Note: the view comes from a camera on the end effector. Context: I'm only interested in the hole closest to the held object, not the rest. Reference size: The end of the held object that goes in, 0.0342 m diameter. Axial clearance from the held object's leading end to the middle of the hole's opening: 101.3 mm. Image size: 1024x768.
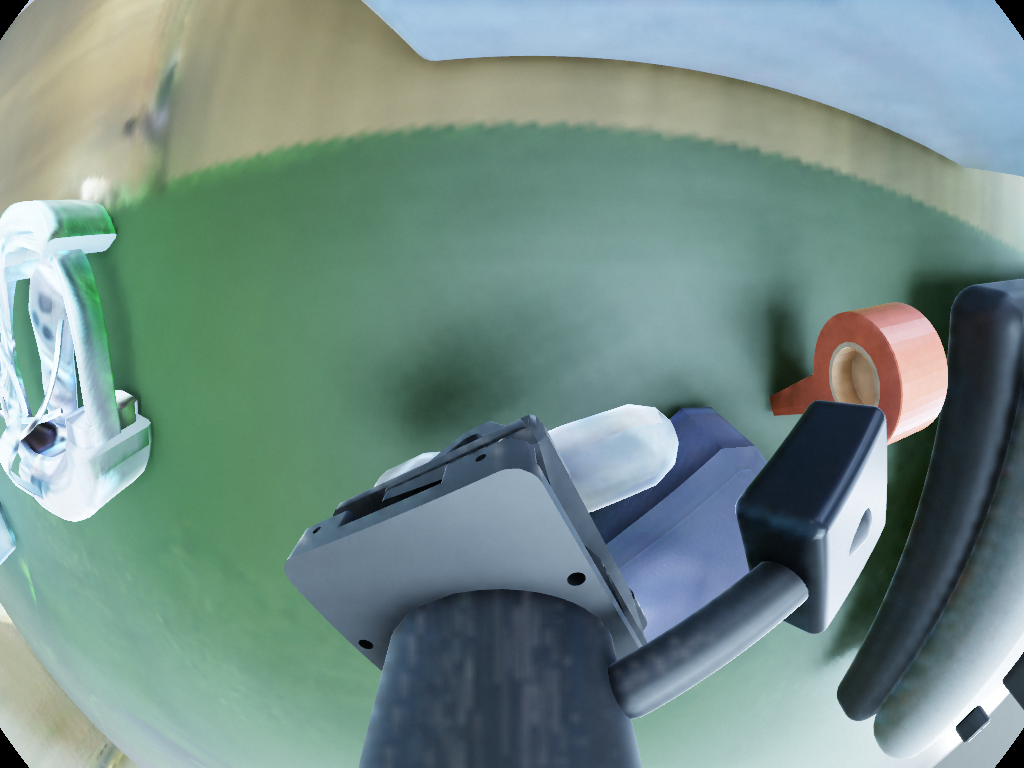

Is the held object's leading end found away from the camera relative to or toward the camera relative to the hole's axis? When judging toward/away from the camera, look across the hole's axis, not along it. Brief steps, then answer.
Leading end at (674, 432), hole at (853, 383)
Gap along the axis ≈ 101.3 mm
Pushed straight in, it lands at (859, 381)
Its miss has a component of 6.4 px toward the camera
Scale that way ≈ 1.26 px/mm
Offset = 6.4 / 1.26 = 5.1 mm
Answer: Toward
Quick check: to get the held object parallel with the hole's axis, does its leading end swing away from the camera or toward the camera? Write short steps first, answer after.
If it were straight, the held object would be seen about 74° from end-on
It's seen about 84° from end-on
Its back end leans 84 - 74 = 10° away from the camera, so its leading end points toward the camera
Answer: Away
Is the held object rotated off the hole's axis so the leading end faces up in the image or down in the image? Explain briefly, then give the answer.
Leading end at (674, 432)
30 mm back along its center line: (604, 458)
If it were straight, that would be at (602, 448)
The difference has a component of 10.0 px down in the image
At about 2.51 px/mm, that's 10.0 / 2.51 = 4.0 mm
Its back end leans asin(4.0 / 30) = 8° that way, so its leading end points up in the image
Answer: Up
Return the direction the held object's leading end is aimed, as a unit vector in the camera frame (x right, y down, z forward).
[0.91, -0.35, -0.20]
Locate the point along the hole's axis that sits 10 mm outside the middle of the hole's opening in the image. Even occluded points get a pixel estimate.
(839, 387)
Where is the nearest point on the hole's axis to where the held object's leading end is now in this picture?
(670, 432)
